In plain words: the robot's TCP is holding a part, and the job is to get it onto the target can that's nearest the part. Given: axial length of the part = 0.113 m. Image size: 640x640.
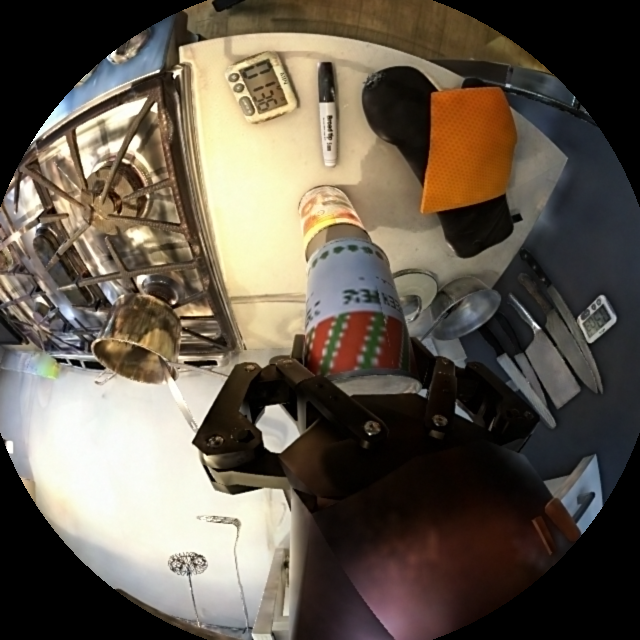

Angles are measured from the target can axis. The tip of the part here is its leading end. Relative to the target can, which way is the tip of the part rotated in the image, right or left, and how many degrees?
Right, 7 degrees

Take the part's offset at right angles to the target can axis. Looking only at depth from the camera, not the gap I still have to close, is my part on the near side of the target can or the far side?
It's on the near side.

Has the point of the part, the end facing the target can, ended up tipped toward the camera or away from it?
Away from it

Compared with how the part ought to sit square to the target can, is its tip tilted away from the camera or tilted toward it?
Away from the camera
